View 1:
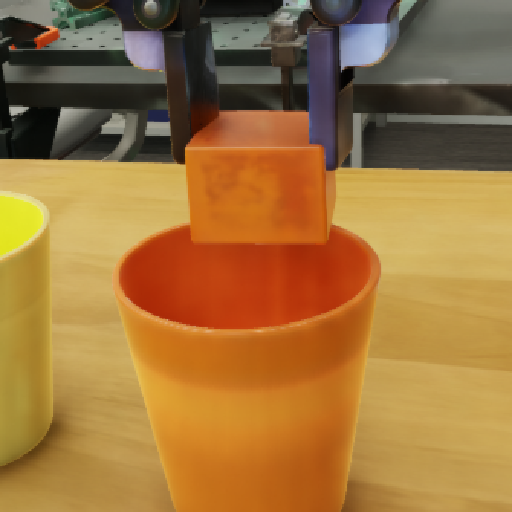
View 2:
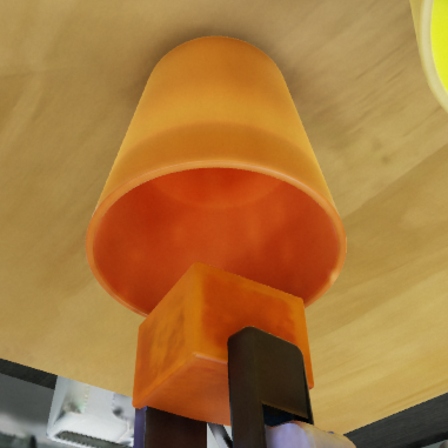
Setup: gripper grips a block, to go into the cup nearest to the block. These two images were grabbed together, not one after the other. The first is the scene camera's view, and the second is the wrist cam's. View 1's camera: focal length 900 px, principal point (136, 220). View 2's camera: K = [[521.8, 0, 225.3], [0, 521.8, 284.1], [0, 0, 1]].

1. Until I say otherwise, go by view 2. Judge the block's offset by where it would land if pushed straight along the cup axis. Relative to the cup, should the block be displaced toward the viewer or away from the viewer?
Toward the viewer
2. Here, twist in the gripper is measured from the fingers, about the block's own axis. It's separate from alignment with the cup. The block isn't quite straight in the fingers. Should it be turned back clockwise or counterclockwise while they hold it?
It should be turned back clockwise, 10 degrees.
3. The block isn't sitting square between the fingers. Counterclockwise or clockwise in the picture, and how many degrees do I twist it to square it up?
Clockwise, 10°
